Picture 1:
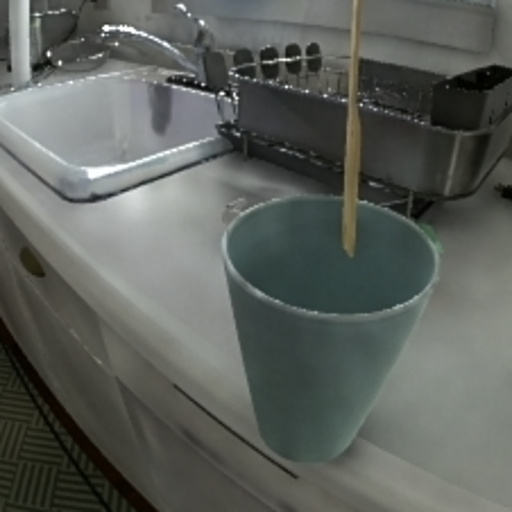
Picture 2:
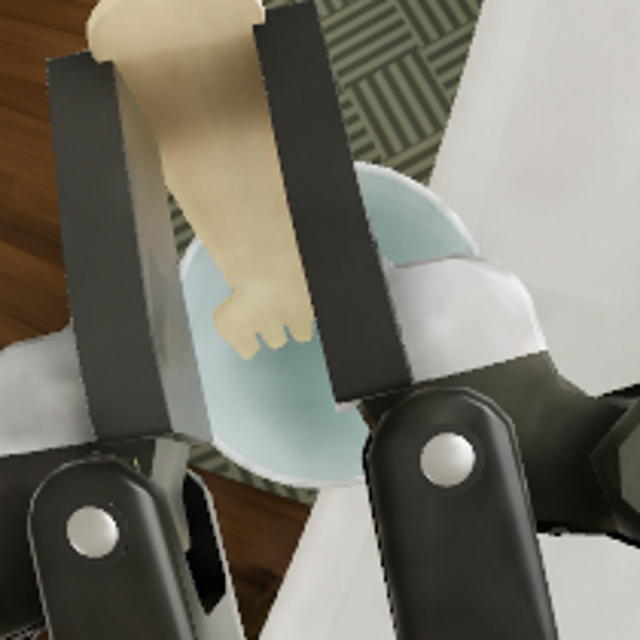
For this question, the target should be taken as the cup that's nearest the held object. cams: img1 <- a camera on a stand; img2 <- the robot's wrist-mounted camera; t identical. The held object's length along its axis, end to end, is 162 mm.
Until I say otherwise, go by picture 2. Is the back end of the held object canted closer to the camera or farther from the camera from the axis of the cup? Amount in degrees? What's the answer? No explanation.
9 degrees closer
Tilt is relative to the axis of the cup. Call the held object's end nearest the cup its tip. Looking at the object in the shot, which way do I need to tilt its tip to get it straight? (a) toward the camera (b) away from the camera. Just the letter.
a
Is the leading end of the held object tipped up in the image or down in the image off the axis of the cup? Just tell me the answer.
down
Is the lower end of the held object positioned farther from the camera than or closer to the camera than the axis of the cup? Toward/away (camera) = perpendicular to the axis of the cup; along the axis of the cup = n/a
farther
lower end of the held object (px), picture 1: (346, 245)
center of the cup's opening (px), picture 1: (332, 243)
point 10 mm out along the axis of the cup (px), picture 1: (335, 222)
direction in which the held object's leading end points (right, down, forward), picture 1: [-0.04, 0.98, 0.20]
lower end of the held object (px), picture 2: (291, 344)
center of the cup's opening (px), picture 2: (321, 320)
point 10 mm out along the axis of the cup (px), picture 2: (311, 316)
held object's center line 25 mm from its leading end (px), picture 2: (284, 323)
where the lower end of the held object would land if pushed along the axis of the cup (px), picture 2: (296, 345)
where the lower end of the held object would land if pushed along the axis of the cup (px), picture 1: (345, 255)
